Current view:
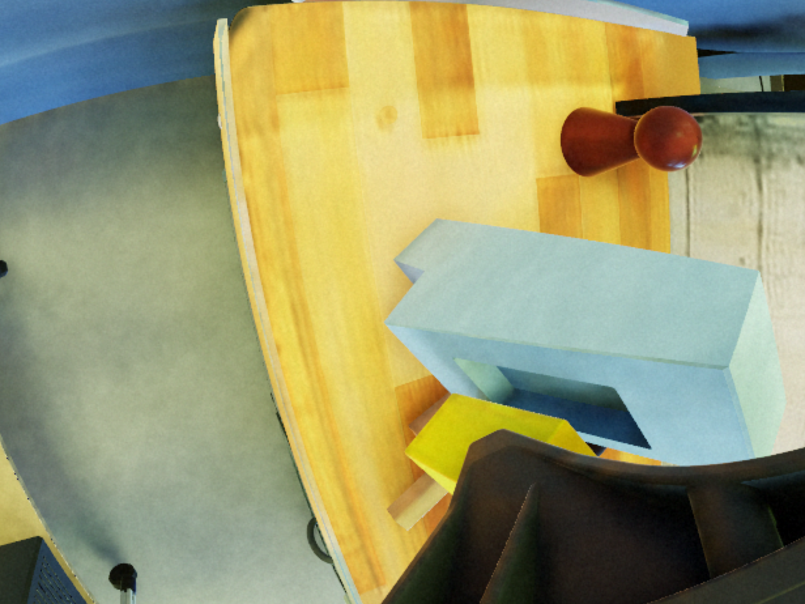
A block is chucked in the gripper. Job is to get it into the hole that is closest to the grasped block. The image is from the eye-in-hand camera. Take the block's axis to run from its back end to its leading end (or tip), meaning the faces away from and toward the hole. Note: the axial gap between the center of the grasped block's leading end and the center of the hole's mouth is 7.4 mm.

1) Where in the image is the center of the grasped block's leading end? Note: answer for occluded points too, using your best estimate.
(527,431)
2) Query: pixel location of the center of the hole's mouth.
(545,401)
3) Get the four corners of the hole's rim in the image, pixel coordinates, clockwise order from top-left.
(450,356), (614,387), (652,450), (499,410)
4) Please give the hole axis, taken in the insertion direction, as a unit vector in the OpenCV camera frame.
[0.52, -0.74, 0.44]
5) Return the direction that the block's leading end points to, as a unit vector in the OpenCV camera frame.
[0.59, -0.69, 0.41]
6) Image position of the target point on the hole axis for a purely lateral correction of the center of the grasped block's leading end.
(533,422)
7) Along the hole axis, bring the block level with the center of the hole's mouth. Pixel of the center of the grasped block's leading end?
(538,412)
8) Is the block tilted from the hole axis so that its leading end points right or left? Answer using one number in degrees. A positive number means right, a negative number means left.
+5
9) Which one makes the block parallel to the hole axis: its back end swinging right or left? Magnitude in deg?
Right, 5°
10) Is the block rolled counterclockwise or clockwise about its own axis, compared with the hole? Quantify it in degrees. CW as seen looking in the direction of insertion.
Counterclockwise, 10°
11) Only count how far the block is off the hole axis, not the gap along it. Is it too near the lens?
No
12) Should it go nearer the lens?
Yes
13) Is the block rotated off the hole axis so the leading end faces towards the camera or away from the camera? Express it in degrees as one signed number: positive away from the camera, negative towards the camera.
-1
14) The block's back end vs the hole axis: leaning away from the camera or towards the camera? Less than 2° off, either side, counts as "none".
none
